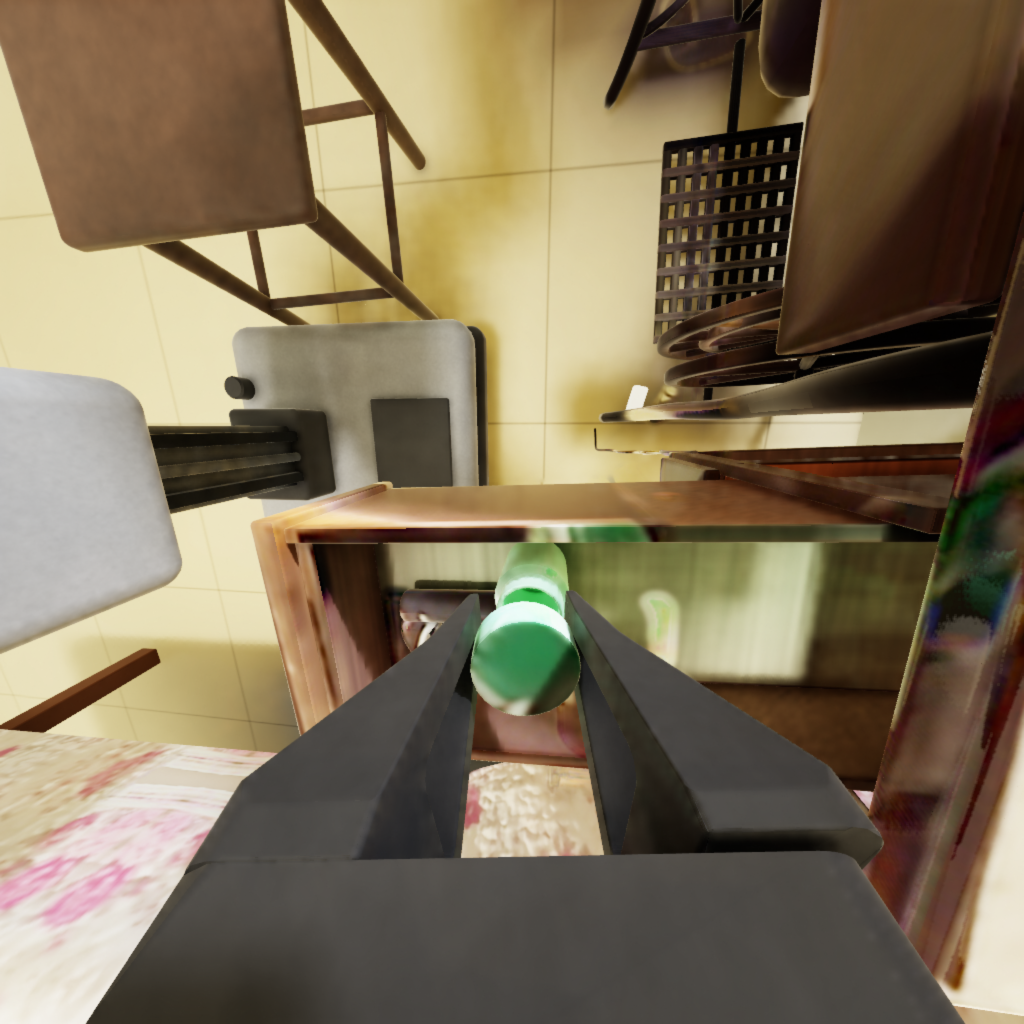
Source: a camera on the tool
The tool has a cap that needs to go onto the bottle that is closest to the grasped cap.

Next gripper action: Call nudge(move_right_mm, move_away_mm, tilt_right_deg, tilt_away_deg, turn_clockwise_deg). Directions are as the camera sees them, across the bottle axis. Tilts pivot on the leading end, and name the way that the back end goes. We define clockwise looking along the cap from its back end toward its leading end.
nudge(0.5, 3.3, -7, 2, 0)
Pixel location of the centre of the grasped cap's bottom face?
(524, 645)
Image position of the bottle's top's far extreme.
(525, 646)
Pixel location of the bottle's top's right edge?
(564, 622)
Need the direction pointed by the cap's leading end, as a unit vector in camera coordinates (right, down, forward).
[0.00, -0.23, 0.97]
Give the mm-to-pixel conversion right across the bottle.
2.8
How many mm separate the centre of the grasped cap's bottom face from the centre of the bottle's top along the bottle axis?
21.4 mm
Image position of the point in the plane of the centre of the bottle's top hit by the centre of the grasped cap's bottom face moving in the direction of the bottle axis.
(529, 608)
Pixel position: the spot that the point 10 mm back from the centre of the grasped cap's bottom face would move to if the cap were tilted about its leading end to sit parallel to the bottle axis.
(521, 669)
